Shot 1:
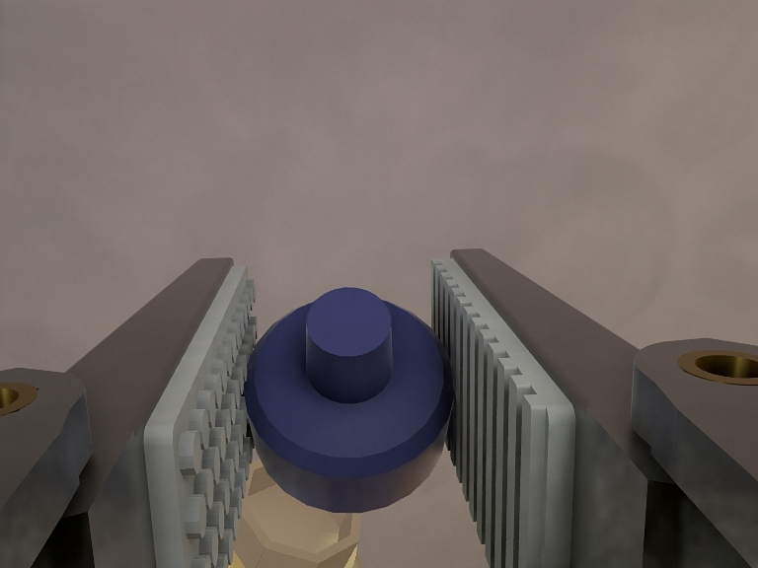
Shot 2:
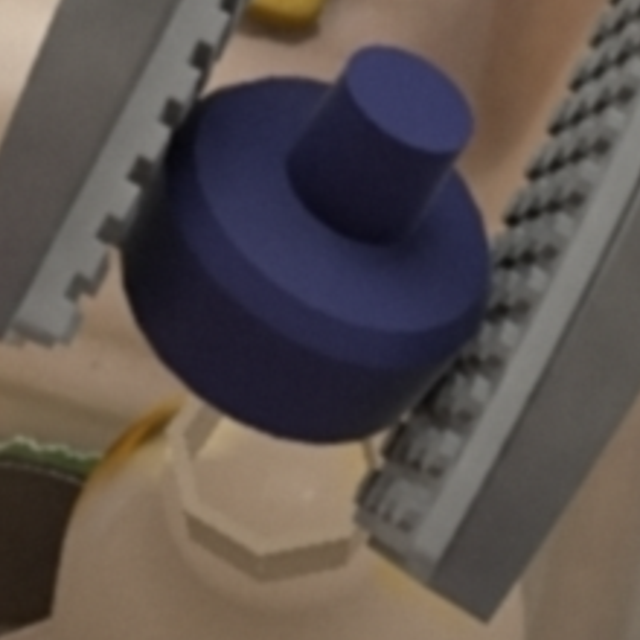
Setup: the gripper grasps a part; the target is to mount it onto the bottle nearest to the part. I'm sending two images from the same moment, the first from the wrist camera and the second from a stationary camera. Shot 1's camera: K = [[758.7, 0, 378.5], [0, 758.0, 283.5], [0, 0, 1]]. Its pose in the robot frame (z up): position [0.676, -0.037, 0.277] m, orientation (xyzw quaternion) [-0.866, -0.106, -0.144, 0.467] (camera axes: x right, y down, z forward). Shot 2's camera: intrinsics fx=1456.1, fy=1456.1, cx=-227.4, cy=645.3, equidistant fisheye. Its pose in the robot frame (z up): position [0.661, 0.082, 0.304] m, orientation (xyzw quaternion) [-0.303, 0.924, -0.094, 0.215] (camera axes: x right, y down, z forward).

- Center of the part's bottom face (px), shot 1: (350, 419)
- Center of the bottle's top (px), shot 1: (302, 502)
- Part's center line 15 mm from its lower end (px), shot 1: (349, 356)
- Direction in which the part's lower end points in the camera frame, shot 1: [-0.02, 0.62, 0.79]
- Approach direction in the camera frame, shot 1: [-0.35, 0.78, 0.52]
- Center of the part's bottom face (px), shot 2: (280, 297)
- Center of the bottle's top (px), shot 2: (279, 446)
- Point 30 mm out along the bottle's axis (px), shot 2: (263, 254)
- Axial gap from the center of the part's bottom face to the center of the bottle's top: 20.3 mm
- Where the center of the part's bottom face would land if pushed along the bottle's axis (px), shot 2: (288, 421)
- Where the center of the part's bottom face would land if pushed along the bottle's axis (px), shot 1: (303, 516)
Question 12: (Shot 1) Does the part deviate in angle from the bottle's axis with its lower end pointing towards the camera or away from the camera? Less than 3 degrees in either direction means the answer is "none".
Away
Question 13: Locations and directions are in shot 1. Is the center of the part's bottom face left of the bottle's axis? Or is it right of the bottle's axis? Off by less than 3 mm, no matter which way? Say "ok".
ok
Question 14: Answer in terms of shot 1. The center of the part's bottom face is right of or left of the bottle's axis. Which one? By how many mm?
1.1 mm right
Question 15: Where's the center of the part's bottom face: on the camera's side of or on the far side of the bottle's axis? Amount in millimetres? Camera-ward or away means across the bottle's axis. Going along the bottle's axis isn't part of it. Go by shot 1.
2.3 mm to the camera's side
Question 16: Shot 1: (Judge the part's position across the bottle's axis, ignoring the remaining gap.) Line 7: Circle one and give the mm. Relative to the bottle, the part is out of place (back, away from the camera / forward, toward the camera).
Forward, toward the camera, 2.3 mm
